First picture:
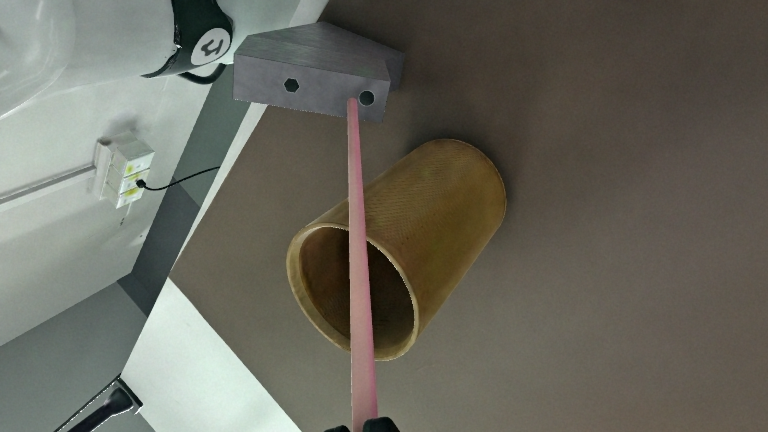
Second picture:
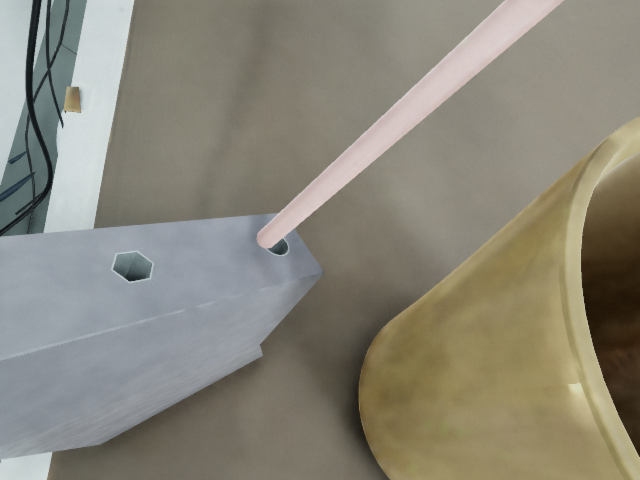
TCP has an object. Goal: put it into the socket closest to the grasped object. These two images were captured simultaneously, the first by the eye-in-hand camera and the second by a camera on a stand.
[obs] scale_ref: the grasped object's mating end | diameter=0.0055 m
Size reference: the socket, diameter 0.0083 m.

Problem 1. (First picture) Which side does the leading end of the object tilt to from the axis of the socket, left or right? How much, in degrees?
Right, 1°
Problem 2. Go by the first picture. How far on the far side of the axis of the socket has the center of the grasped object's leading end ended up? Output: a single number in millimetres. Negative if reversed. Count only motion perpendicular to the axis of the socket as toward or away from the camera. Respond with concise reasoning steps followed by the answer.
The first picture: leading end at [352, 100], socket at [366, 98]
The second picture: leading end at [262, 242], socket at [275, 243]
Let g be the gap along the axis, d the offset away from the first picture's camera, and s the offset to the right in the first picture
s ≈ -8.1 mm
In the first picture it looks 0.2 mm out along the axis: 0.32 g + 0.95 d + 0.05 s = 0.2
In the second picture it looks -1.7 mm out along the axis: 0.78 g - 0.17 d + 0.6 s = -1.7
Solving: g = 3.9 mm, d = -0.7 mm
So: -0.7
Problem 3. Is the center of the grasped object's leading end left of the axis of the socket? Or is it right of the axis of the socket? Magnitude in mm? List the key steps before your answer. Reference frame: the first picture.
Leading end at [352, 100], socket at [366, 98]
Gap along the axis ≈ 3.8 mm
Pushed straight in, it lands at [351, 98]
Its miss has a component of 14.8 px left
Scale that way ≈ 1.83 px/mm
Offset = 14.8 / 1.83 = 8.1 mm
So: Left, 8.1 mm
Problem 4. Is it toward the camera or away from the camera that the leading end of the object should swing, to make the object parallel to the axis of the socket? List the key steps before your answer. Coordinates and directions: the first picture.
Leading end at [352, 100]
50 mm back along its center line: [354, 155]
If it were straight, that would be at [354, 137]
The difference has a component of 18.3 px away from the camera
At about 2.03 px/mm, that's 18.3 / 2.03 = 9.0 mm
Its back end leans asin(9.0 / 50) = 10° that way, so its leading end points toward the camera
So: Away
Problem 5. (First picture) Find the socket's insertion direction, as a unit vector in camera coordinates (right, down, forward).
[-0.08, -0.54, 0.84]
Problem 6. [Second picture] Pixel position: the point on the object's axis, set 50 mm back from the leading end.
[405, 114]
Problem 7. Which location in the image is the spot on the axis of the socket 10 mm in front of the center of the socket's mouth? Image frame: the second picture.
[292, 220]
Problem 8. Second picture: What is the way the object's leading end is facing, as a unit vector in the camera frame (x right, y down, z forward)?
[-0.63, 0.49, 0.60]
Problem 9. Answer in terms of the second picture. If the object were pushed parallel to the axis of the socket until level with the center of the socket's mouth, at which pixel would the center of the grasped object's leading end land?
[256, 251]
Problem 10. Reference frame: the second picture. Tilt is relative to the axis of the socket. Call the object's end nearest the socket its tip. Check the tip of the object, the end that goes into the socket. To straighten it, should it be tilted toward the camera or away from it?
Toward the camera
